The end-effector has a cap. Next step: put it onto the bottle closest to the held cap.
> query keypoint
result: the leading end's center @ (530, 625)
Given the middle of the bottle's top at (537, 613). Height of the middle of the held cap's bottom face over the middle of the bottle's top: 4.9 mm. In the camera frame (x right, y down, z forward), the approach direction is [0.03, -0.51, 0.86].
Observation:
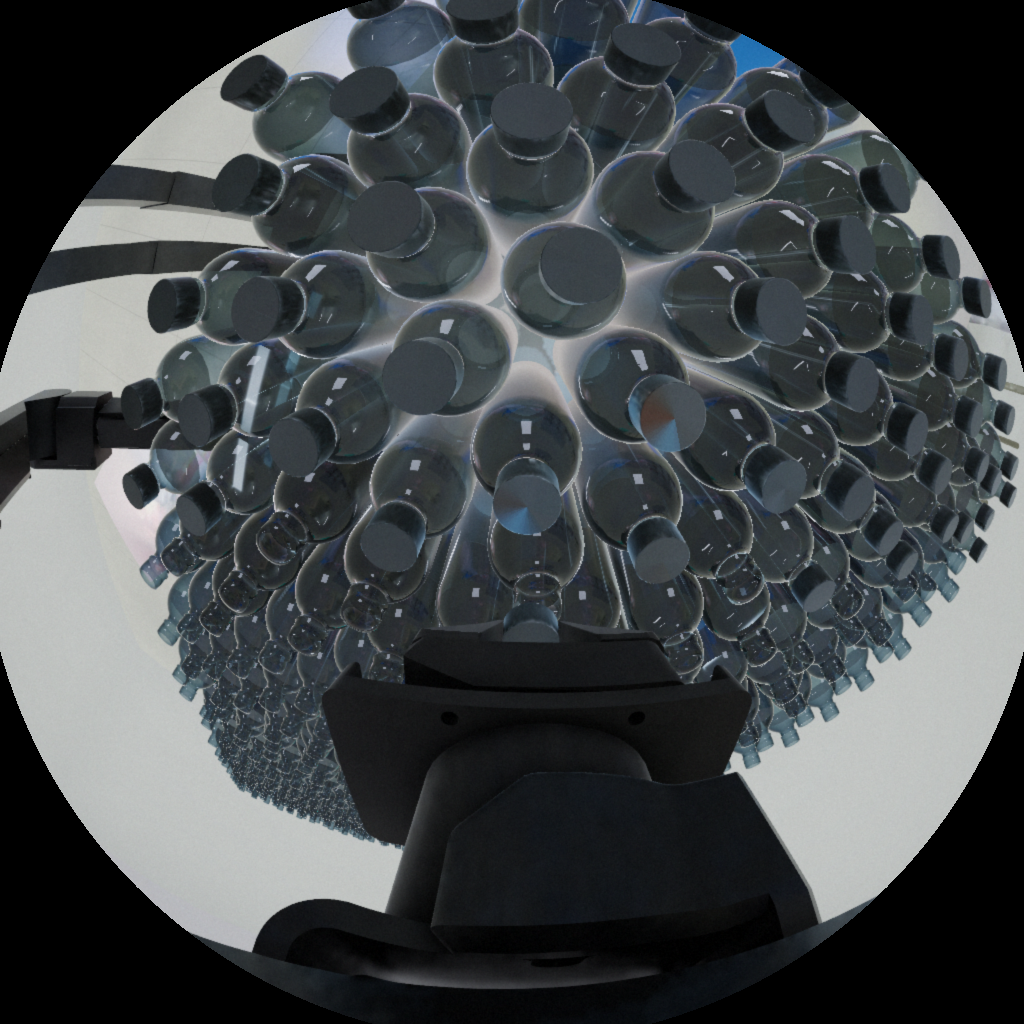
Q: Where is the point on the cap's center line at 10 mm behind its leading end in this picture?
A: (530, 637)
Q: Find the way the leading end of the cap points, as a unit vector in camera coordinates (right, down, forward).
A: [0.03, -0.29, 0.96]
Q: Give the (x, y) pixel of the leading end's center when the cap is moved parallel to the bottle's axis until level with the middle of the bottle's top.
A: (530, 618)
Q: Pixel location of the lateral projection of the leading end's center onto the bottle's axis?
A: (538, 620)
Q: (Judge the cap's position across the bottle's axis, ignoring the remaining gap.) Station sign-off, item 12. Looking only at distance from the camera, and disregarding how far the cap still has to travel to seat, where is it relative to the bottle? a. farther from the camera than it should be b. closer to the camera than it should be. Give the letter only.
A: a
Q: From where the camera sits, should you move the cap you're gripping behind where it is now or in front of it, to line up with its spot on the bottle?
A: In front
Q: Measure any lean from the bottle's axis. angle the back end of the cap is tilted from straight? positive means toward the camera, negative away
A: +13.6°
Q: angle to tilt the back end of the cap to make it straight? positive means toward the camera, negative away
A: -13.6°
